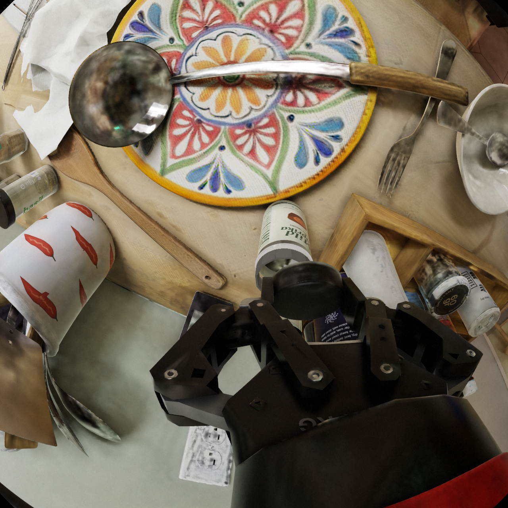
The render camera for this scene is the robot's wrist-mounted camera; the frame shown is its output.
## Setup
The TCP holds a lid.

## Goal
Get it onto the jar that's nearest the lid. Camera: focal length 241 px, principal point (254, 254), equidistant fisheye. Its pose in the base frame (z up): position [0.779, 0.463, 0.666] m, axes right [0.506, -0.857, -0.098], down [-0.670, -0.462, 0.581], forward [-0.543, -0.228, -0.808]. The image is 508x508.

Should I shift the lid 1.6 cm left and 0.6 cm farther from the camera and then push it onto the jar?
No. Swing the lid's back end 11.8 deg closer to the camera, pivoting on its leading end. Then make that move, and slide it straight on.
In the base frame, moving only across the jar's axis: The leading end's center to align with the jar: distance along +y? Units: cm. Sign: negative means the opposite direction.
0.8
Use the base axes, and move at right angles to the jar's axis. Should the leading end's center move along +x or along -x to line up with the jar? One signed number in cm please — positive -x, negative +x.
1.5
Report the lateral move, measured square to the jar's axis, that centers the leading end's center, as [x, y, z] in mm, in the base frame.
[-14.9, 8.2, 0.0]
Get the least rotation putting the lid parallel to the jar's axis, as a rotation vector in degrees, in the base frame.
[-9, 8, 0]
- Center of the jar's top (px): (284, 280)
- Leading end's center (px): (305, 284)
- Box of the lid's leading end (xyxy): [269, 260, 341, 303]
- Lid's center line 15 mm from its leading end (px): (307, 302)
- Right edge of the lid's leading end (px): (341, 281)
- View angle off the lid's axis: 54.9 deg
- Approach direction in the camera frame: [0.10, -0.58, 0.81]
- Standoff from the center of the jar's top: 1.2 cm
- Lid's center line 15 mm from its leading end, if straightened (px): (307, 299)
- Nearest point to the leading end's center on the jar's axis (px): (284, 292)
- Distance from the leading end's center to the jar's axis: 1.7 cm
